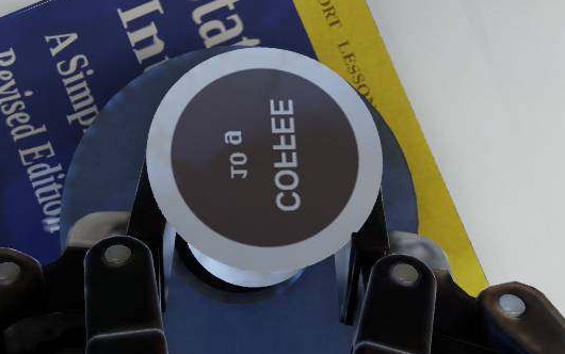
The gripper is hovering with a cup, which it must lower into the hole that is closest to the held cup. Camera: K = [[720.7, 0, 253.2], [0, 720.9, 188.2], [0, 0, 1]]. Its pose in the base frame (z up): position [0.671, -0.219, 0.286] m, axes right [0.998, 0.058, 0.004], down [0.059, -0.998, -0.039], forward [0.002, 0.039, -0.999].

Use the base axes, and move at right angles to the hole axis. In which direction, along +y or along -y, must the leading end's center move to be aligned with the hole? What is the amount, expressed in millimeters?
-y, 1.9 mm
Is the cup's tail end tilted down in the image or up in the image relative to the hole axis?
up
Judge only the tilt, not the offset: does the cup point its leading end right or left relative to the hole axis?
left
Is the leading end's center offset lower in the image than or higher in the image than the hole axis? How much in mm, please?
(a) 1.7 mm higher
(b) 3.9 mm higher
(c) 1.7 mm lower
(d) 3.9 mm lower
a
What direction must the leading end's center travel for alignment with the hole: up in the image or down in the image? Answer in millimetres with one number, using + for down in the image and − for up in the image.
+1.7
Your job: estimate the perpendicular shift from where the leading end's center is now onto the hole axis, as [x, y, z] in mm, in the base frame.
[-3.8, -1.9, 0.0]
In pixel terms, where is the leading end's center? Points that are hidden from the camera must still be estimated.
[253, 217]
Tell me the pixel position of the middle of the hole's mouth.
[239, 223]
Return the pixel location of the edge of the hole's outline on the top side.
[239, 143]
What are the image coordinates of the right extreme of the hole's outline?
[319, 223]
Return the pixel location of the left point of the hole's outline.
[158, 223]
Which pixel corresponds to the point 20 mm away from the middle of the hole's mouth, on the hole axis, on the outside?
[237, 224]
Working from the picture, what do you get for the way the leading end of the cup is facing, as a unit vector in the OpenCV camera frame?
[-0.05, 0.31, 0.95]
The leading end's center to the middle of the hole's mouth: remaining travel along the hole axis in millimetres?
Unclear from nearly end-on: probably 0 to 15 mm. A look from the side would help.
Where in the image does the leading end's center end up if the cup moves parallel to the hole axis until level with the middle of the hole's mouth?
[253, 217]
